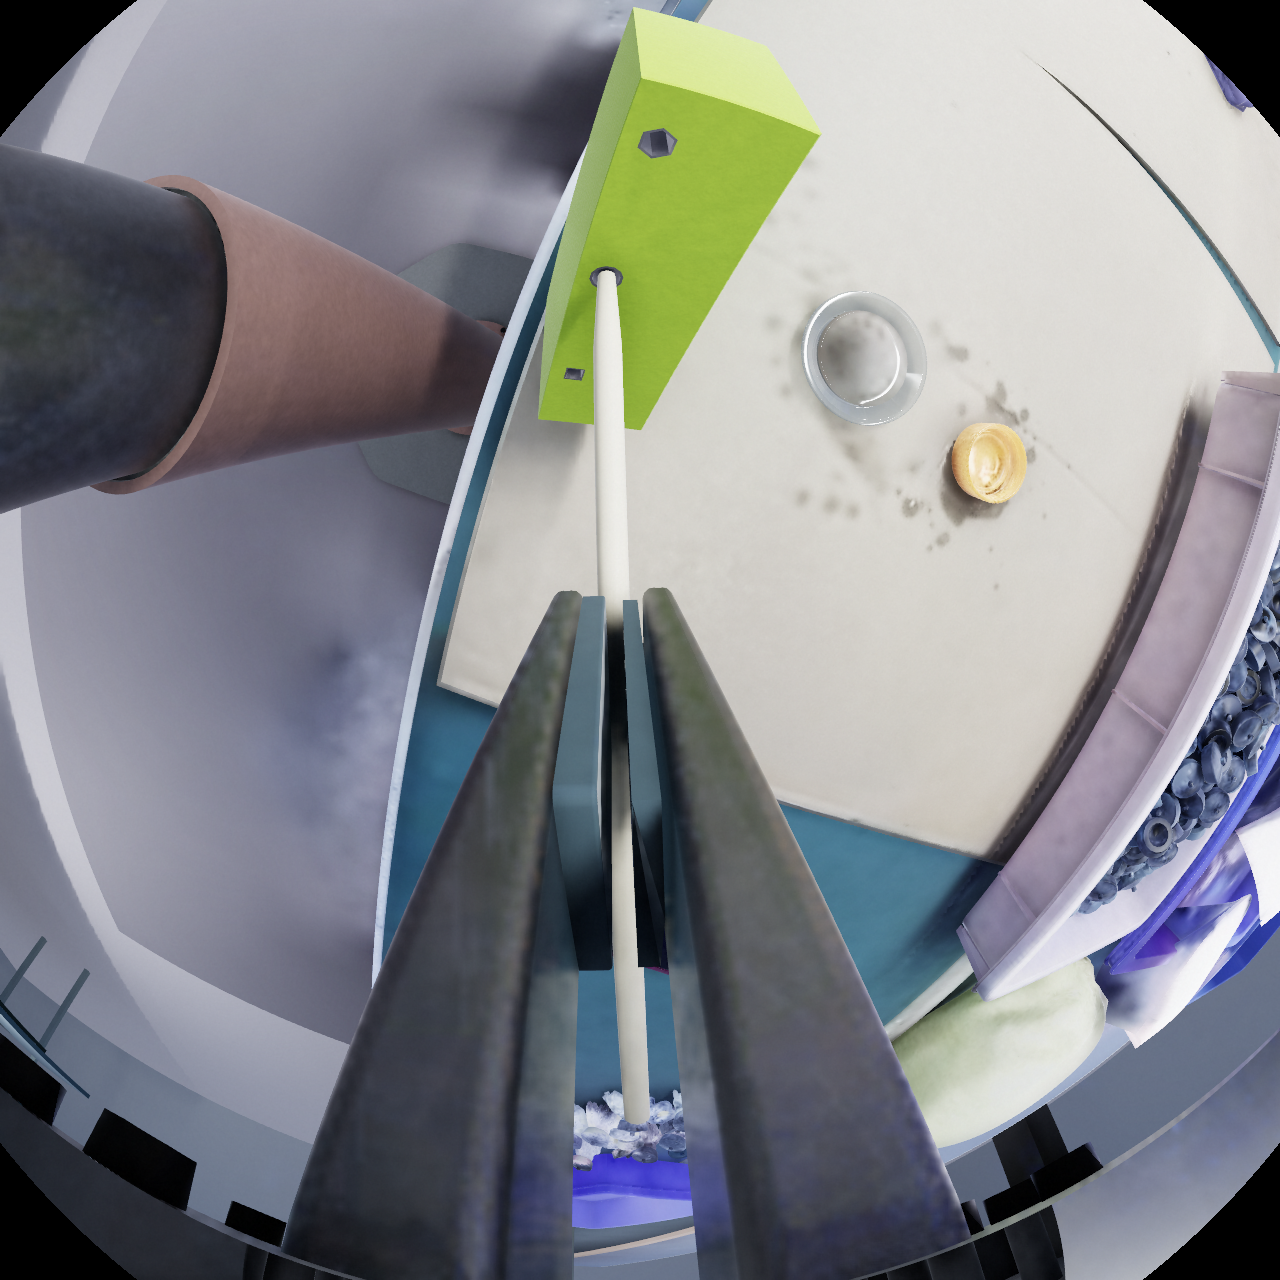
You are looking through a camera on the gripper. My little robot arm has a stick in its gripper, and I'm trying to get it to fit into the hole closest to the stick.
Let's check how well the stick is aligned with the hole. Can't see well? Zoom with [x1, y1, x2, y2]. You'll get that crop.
[500, 190, 680, 370]
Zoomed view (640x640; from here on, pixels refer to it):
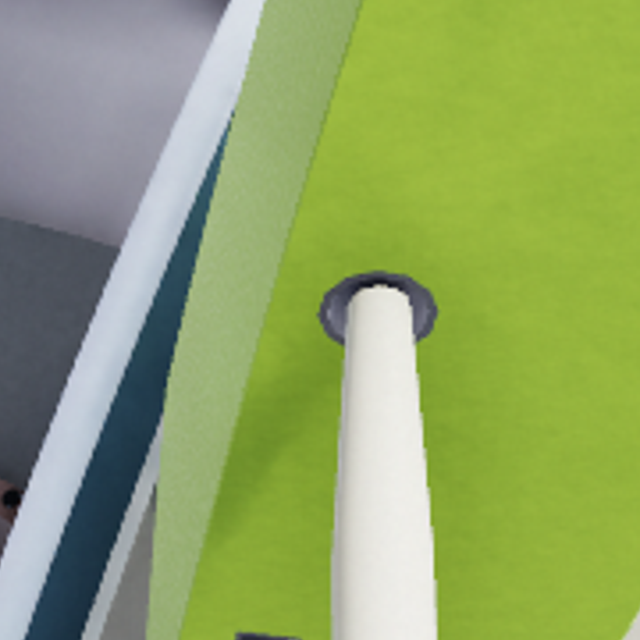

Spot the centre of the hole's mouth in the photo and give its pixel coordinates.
(378, 313)

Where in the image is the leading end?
(378, 301)

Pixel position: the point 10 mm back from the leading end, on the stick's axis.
(380, 436)

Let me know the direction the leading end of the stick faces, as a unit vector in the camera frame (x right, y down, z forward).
[-0.04, -0.99, 0.11]

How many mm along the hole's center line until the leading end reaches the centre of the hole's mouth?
4 mm

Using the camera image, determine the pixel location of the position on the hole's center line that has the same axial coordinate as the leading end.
(378, 354)

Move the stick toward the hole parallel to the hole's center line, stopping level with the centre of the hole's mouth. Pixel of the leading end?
(379, 261)

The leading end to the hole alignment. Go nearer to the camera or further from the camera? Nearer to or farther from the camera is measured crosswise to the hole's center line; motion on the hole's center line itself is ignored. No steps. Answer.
further

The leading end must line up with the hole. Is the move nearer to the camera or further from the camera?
further

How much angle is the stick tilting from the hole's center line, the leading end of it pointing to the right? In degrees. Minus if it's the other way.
-0.5

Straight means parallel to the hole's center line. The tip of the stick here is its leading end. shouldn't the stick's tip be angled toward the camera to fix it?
no
